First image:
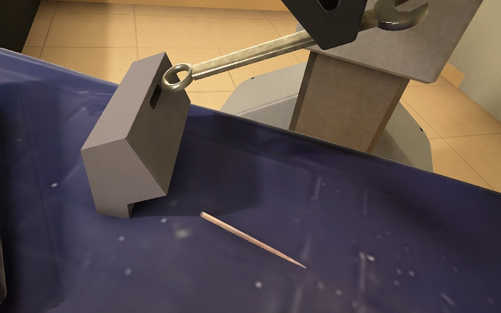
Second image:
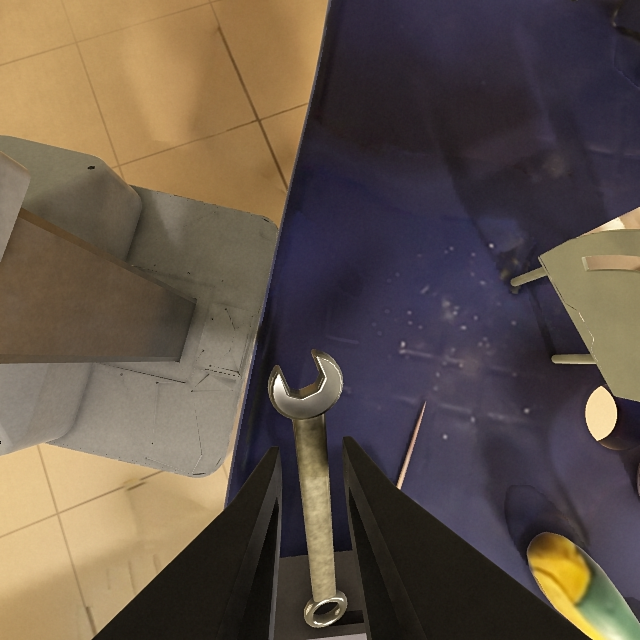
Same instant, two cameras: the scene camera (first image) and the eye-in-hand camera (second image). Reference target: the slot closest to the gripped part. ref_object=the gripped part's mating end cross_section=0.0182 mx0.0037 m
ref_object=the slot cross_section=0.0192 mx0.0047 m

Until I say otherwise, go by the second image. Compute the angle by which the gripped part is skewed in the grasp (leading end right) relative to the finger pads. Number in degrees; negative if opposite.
2
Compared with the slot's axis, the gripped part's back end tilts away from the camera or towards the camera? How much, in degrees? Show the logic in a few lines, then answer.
Leading end at (327, 622)
50 mm back along its center line: (319, 536)
If it were straight, that would be at (317, 535)
The difference has a component of 1.4 px towards the camera
At about 2.63 px/mm, that's 1.4 / 2.63 = 0.5 mm
Its back end leans asin(0.5 / 50) = 1° that way, so its leading end points away from the camera
Answer: towards, 1°
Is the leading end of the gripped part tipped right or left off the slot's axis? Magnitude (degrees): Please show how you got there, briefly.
Leading end at (327, 622)
50 mm back along its center line: (319, 536)
If it were straight, that would be at (317, 535)
The difference has a component of 2.2 px right
At about 2.76 px/mm, that's 2.2 / 2.76 = 0.8 mm
Its back end leans asin(0.8 / 50) = 1° that way, so its leading end points left
Answer: left, 1°
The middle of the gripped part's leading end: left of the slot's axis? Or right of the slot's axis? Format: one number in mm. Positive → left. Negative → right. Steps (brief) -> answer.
Leading end at (327, 622), slot at (348, 617)
Gap along the axis ≈ 2.3 mm
Pushed straight in, it lands at (327, 625)
Its miss has a component of 21.4 px left
Scale that way ≈ 2.38 px/mm
Offset = 21.4 / 2.38 = 9.0 mm
Answer: 9.0
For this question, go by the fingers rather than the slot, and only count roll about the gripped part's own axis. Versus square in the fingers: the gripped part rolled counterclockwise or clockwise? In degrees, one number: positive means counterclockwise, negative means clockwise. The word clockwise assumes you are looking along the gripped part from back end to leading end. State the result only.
13
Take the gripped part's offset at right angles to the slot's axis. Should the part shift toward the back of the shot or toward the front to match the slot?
Toward the back
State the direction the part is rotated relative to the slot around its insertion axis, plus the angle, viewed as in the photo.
counterclockwise, 13°
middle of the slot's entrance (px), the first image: (155, 96)
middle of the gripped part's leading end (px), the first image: (162, 82)
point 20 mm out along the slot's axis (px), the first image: (193, 85)
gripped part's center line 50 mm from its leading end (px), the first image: (257, 53)
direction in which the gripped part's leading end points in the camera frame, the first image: [-0.95, 0.22, 0.23]
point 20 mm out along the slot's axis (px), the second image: (345, 586)
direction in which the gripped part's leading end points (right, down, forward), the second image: [0.06, 0.94, 0.34]
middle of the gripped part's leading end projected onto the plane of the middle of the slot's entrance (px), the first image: (157, 83)
